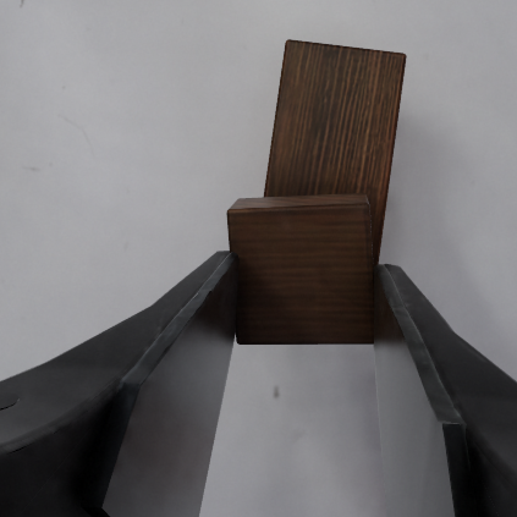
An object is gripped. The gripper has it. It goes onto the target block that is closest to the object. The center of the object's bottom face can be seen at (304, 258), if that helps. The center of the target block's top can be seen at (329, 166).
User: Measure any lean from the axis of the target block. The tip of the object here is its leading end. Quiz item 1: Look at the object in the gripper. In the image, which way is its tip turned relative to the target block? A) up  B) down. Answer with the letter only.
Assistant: A
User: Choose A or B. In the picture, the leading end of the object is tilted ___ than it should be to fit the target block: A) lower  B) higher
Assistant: B
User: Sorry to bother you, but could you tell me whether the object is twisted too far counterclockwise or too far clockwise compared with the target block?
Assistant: Counterclockwise
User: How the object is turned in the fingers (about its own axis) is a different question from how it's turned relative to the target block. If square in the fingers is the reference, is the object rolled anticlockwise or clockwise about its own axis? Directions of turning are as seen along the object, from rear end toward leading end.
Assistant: anticlockwise
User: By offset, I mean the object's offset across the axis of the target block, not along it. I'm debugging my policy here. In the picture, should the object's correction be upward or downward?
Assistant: Upward
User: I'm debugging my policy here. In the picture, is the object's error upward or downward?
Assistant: Downward
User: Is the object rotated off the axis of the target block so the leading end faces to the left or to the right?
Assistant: right
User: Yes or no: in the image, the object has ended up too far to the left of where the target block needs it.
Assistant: Yes
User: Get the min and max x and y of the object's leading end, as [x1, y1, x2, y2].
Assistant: [236, 191, 373, 320]
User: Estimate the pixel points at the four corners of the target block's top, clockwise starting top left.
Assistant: (285, 37), (408, 52), (374, 299), (251, 278)
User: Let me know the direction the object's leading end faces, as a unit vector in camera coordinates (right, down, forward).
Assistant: [0.16, -0.09, 0.98]
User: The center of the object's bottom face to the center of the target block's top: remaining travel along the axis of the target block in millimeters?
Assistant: Hard to tell from nearly end-on: probably 0 to 14 mm. A look from the side would help.
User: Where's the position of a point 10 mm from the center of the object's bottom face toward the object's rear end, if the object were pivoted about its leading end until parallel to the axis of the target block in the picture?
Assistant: (305, 264)
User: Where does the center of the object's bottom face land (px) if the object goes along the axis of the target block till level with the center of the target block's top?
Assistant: (303, 254)
